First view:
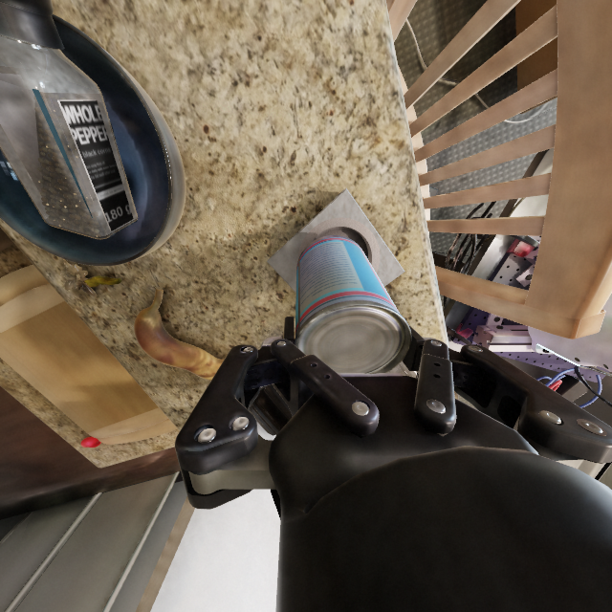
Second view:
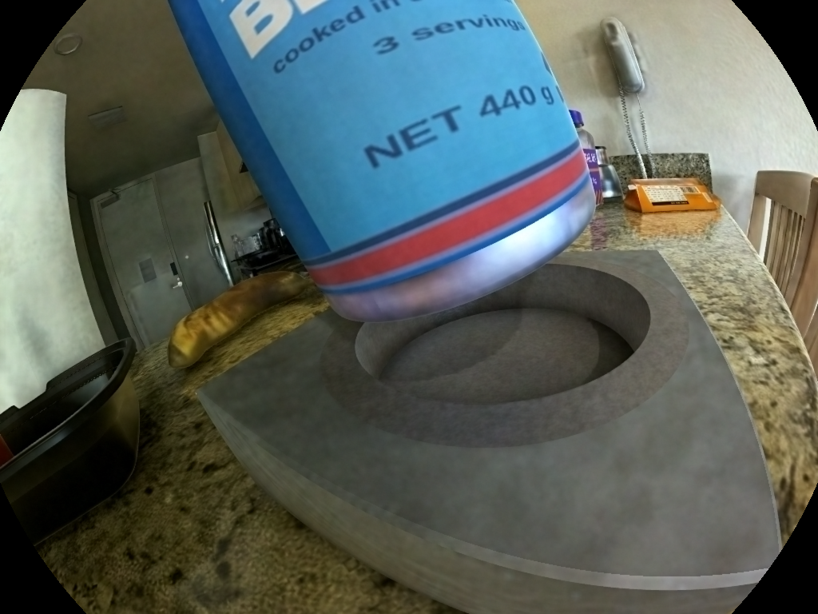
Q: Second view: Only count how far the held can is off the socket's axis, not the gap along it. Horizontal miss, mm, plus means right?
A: -8 mm
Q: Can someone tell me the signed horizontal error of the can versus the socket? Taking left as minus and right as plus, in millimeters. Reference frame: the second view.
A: -8 mm
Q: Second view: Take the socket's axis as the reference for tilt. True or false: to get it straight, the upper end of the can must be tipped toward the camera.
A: False
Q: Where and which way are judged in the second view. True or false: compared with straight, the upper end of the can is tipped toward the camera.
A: True
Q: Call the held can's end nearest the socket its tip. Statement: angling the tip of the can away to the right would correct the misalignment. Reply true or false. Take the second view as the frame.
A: false
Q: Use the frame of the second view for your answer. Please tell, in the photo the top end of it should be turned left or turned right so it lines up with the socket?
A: right
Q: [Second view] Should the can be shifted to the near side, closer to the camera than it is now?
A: Yes
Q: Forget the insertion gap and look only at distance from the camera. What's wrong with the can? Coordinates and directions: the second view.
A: Too far from the camera.
